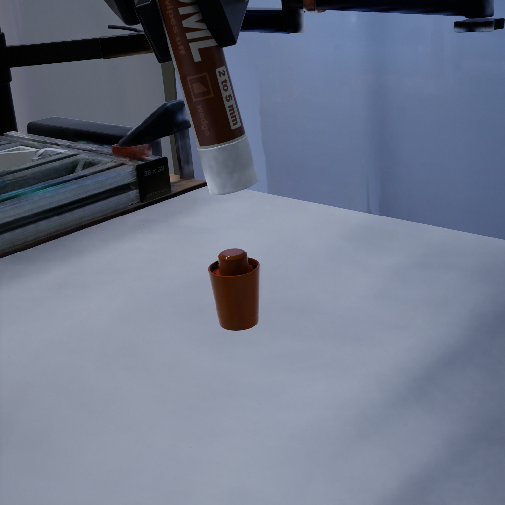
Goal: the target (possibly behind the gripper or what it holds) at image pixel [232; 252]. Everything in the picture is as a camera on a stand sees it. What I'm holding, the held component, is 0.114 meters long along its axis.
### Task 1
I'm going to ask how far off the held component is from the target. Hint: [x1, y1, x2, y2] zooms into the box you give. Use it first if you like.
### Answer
[160, 100, 360, 300]
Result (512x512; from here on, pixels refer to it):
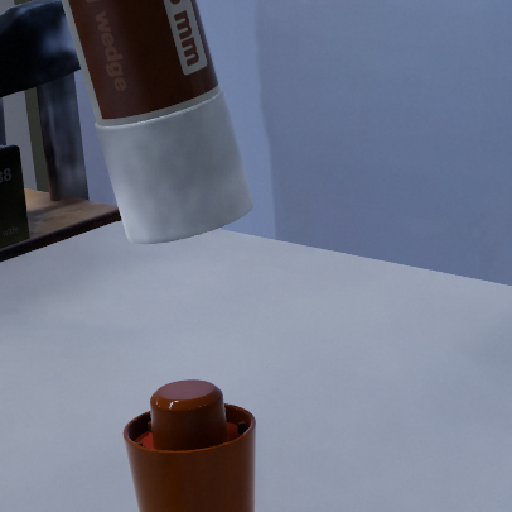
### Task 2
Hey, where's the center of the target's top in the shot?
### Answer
(185, 389)
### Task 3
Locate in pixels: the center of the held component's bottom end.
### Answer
(191, 222)
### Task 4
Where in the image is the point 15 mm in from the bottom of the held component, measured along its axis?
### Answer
(161, 116)
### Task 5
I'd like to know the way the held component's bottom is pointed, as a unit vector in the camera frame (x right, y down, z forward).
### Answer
[0.26, 0.92, 0.31]
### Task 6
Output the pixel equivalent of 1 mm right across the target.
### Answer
7.1
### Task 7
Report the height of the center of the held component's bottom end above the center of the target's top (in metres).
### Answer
0.0237
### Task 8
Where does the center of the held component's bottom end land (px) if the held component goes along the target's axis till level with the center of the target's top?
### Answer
(206, 384)
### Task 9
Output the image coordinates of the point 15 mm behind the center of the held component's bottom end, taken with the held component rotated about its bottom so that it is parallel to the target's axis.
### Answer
(181, 114)
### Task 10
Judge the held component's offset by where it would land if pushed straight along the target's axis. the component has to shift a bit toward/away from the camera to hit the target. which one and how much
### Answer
toward, 1.2 mm
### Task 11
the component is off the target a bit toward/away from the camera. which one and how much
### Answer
away, 1.2 mm
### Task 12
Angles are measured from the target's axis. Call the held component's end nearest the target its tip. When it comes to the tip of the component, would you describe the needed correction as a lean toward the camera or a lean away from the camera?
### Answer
Away
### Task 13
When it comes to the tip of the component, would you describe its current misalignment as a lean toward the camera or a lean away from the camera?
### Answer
Toward
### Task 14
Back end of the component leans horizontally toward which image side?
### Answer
Left
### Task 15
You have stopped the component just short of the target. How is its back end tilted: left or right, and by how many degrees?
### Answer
Left, 10°
